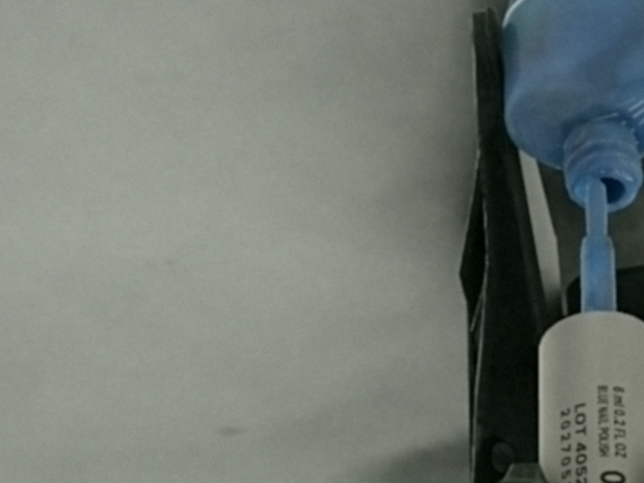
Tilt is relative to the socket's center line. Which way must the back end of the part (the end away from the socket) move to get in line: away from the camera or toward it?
Away from the camera
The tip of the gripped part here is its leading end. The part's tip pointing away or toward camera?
away
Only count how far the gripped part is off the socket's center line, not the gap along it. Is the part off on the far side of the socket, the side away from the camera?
No
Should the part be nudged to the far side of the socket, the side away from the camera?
Yes
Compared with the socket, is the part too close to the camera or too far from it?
Too close
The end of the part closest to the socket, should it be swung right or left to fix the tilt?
It should be swung left.
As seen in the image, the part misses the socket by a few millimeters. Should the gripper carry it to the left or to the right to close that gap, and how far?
To the right, 1.4 mm
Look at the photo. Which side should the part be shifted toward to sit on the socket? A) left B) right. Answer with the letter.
B
